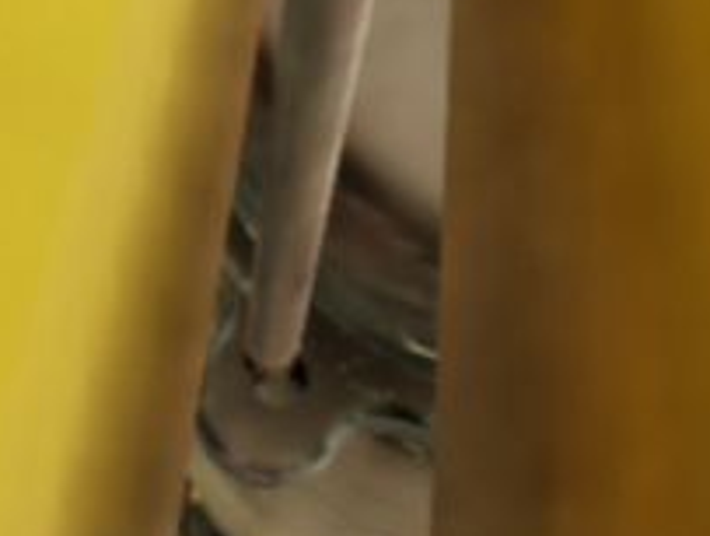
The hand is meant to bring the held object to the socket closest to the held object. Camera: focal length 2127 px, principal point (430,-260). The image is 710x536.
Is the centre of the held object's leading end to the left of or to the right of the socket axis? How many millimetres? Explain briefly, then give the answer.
Leading end at (269,357), socket at (280,379)
Gap along the axis ≈ 15.7 mm
Pushed straight in, it lands at (265,394)
Its miss has a component of 15.0 px to the left
Scale that way ≈ 9.21 px/mm
Offset = 15.0 / 9.21 = 1.6 mm
Final answer: Left, 1.6 mm

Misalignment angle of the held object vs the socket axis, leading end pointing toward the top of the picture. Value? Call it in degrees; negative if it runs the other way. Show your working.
Leading end at (269,357)
50 mm back along its center line: (290,228)
If it were straight, that would be at (286,201)
The difference has a component of 26.0 px toward the bottom of the picture
At about 11.95 px/mm, that's 26.0 / 11.95 = 2.2 mm
Its rear end leans asin(2.2 / 50) = 3° that way, so its leading end points toward the top of the picture
Final answer: 3

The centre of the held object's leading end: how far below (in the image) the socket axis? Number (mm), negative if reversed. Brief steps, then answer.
Leading end at (269,357), socket at (280,379)
Gap along the axis ≈ 15.7 mm
Pushed straight in, it lands at (265,394)
Its miss has a component of 15.8 px toward the bottom of the picture
Scale that way ≈ 9.36 px/mm
Offset = 15.8 / 9.36 = 1.7 mm
Final answer: 1.7
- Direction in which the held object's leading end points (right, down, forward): [-0.10, 0.47, 0.88]
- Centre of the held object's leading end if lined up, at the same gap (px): (285,341)
